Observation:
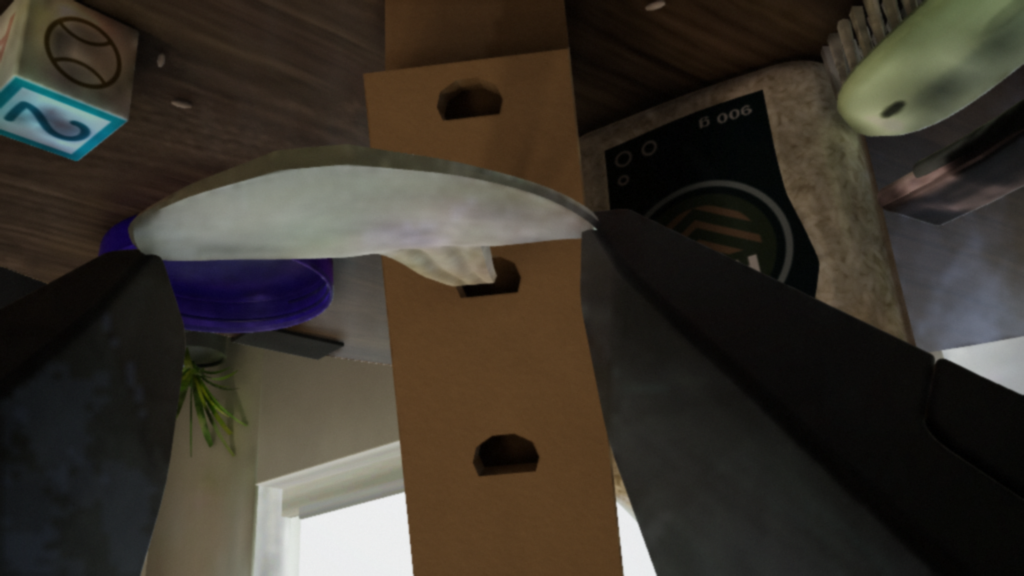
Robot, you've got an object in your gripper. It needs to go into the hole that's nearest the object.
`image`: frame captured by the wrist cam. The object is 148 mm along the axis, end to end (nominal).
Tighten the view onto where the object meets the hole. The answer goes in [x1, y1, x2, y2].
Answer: [400, 200, 540, 340]
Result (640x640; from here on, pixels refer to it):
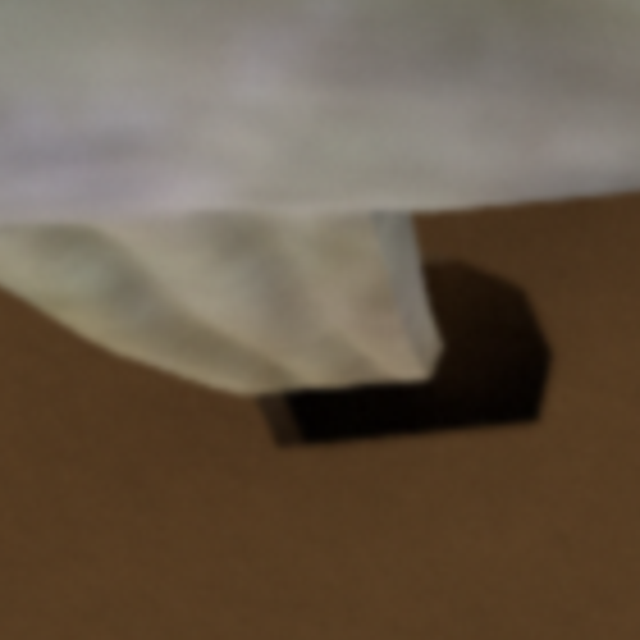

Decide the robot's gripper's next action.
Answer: Swing the object's tail end 3 degrees left, pivoting on its leading end. Move the object 2 mm right. Then slide it straight in.

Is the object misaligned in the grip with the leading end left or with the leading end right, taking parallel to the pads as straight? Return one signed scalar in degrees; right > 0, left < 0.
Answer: 5

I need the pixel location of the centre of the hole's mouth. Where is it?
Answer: (398, 345)

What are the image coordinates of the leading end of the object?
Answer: (336, 351)

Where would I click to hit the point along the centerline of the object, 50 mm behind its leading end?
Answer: (241, 285)

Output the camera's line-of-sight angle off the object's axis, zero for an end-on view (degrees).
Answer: 5 degrees

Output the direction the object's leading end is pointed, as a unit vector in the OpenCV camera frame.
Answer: [0.03, 0.04, 1.00]

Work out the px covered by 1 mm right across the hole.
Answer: 19.8

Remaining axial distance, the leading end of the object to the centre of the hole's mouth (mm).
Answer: Can't tell exactly from nearly end-on: about 8 to 30 mm. A look from the side would help.

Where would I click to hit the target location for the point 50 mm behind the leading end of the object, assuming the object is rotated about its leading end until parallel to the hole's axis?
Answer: (168, 328)

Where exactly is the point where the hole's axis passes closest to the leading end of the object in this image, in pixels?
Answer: (370, 341)

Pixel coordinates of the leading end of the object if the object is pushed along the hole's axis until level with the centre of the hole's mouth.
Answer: (365, 355)
